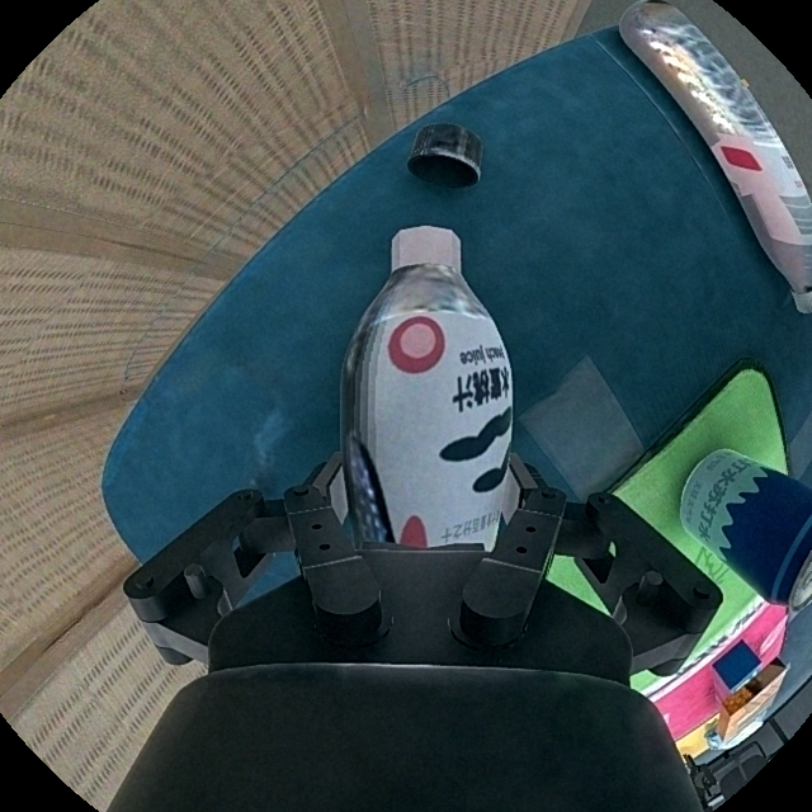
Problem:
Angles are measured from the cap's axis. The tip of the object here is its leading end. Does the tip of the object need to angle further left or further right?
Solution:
Further right
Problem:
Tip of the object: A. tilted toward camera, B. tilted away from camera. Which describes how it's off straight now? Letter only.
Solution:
B
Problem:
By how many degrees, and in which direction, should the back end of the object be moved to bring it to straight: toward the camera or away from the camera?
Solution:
7°, away from the camera
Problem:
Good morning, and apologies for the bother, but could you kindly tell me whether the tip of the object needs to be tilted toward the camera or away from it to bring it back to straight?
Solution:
Toward
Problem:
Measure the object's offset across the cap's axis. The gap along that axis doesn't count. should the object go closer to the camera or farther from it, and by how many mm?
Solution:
farther from the camera, 7.7 mm
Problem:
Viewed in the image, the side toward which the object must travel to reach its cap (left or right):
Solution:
Right
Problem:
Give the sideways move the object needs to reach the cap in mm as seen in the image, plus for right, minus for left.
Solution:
+0.9 mm
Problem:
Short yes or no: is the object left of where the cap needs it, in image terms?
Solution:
Yes
